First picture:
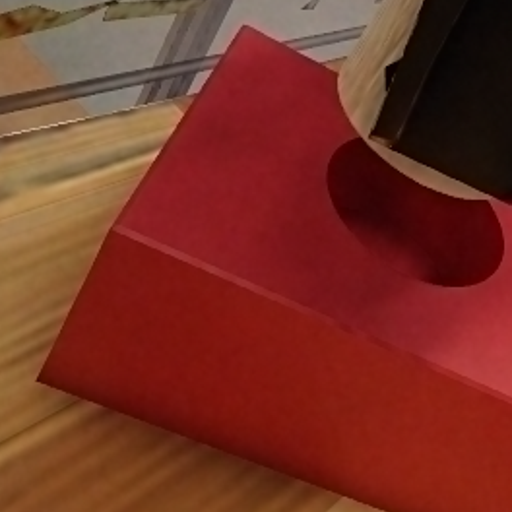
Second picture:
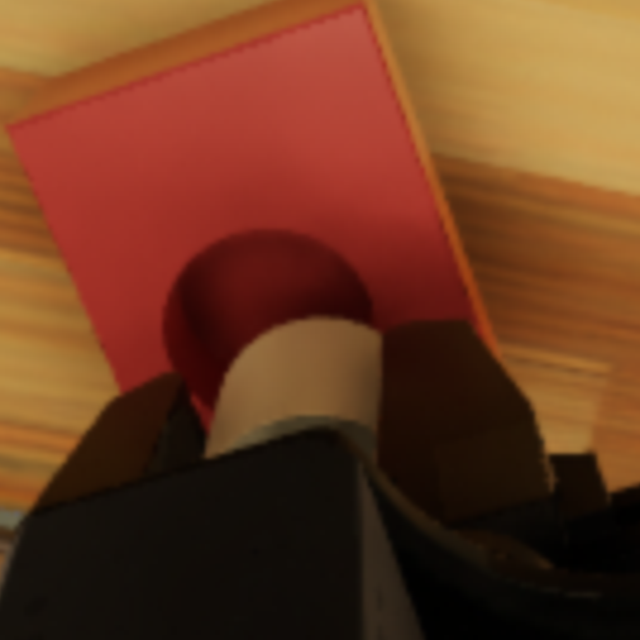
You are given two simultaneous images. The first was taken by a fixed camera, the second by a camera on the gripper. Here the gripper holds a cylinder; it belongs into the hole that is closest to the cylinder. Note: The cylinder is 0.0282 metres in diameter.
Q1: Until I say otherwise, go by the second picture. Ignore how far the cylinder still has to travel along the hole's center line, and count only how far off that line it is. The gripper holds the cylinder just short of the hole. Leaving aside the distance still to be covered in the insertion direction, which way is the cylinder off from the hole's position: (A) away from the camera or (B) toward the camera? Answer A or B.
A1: A

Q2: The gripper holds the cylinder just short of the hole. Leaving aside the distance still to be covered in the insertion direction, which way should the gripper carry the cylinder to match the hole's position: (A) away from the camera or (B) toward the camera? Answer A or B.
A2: B

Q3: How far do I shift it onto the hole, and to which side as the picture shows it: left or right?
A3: 9 mm to the left
